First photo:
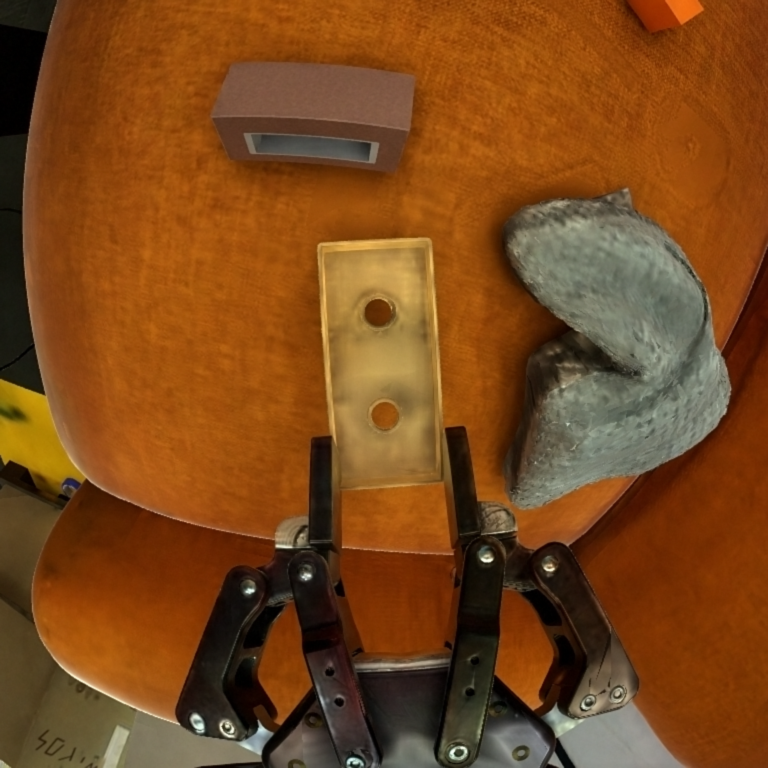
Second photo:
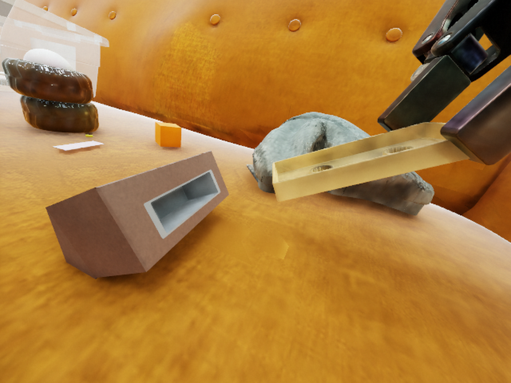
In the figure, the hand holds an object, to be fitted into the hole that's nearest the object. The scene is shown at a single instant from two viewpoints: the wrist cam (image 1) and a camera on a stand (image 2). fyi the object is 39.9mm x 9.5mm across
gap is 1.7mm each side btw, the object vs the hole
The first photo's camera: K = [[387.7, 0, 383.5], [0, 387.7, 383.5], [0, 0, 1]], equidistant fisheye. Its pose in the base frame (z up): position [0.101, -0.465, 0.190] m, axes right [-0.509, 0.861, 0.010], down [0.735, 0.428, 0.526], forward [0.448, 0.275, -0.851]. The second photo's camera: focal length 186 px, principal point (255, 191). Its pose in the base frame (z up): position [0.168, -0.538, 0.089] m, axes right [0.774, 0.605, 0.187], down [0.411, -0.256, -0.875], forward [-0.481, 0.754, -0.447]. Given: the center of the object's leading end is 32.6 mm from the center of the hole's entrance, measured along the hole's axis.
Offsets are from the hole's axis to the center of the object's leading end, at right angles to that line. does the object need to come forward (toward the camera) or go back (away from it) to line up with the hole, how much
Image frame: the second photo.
forward, 28.9 mm

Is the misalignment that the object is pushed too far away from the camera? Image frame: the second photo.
Yes

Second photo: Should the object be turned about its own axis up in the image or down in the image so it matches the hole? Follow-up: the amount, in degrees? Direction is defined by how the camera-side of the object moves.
4° up

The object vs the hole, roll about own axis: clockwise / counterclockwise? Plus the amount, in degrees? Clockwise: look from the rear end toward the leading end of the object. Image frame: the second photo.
4° counterclockwise

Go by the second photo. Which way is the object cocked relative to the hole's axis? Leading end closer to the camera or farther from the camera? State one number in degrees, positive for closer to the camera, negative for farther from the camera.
10

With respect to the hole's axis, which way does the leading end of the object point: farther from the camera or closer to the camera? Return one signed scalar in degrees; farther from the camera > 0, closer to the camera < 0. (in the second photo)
-10

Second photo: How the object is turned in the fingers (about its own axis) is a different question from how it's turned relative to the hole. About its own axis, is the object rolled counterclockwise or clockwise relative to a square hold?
Clockwise
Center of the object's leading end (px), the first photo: (374, 242)
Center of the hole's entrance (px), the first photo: (310, 146)
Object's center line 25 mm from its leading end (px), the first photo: (378, 311)
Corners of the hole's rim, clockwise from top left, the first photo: (250, 134), (371, 143), (368, 161), (256, 152)
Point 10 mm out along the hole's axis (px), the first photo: (306, 168)
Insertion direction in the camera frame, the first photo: [0.10, -1.00, 0.01]
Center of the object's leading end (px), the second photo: (274, 179)
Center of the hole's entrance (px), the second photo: (192, 196)
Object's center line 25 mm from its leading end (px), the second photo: (320, 167)
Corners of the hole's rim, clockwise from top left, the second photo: (150, 202), (209, 171), (218, 192), (166, 233)
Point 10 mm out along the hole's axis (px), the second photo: (210, 191)
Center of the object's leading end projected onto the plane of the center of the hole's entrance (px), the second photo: (224, 192)
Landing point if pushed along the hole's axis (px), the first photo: (383, 167)
